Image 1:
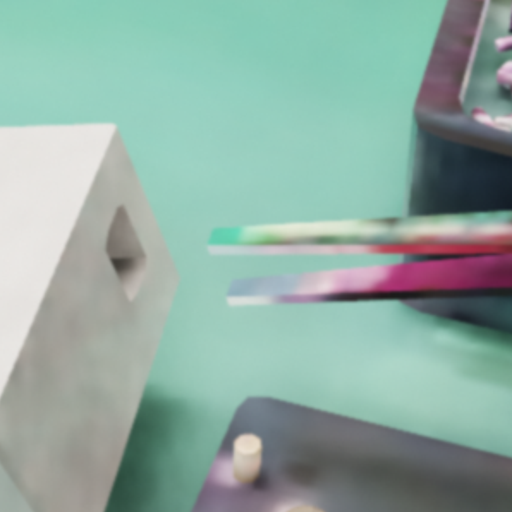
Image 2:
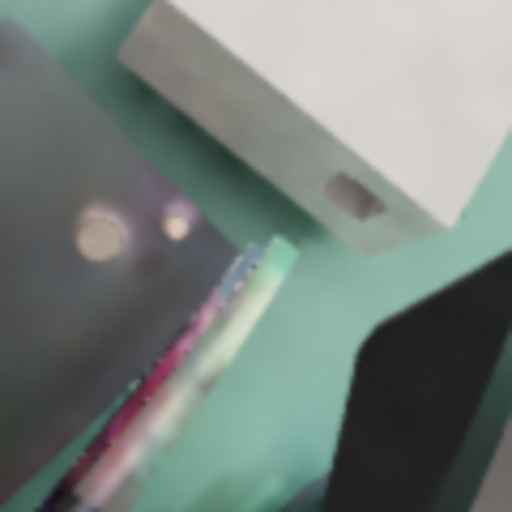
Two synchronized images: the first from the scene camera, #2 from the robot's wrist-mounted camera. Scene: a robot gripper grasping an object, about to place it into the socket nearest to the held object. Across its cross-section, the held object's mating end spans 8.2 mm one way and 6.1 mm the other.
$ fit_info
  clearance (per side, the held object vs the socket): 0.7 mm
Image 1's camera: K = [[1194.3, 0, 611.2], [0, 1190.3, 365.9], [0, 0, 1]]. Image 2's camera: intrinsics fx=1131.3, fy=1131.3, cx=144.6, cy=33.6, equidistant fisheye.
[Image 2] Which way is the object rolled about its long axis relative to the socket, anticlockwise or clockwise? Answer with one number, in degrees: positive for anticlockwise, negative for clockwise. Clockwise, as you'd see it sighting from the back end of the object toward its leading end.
-6
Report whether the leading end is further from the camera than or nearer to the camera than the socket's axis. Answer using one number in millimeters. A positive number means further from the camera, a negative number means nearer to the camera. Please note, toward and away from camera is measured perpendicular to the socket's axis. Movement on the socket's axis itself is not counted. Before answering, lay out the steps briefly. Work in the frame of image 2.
Image 2: leading end at (274, 247), socket at (352, 197)
Image 1: leading end at (220, 267), socket at (126, 253)
Let g be the gap along the axis, d the offset away from image 2's camera, and s the offset to the right in image 2
s ≈ -4.4 mm
In image 2 it looks 10.0 mm out along the axis: 0.92 g + 0.4 d + 0.01 s = 10.0
In image 1 it looks 1.9 mm across the axis (down is positive): 0.58 d - 0.81 s = 1.9
Solving: g = 12.2 mm, d = -2.9 mm
Final answer: -2.9
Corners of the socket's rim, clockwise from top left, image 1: (120, 198), (148, 261), (132, 307), (102, 244)
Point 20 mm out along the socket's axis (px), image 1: (303, 247)
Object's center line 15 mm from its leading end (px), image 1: (357, 260)
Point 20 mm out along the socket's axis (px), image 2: (264, 326)
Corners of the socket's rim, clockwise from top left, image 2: (314, 186), (344, 170), (391, 208), (359, 222)
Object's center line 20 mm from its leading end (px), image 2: (179, 383)
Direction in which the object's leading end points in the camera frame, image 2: [0.57, -0.70, 0.42]
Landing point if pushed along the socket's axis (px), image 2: (328, 169)
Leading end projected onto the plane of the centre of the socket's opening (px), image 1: (109, 271)
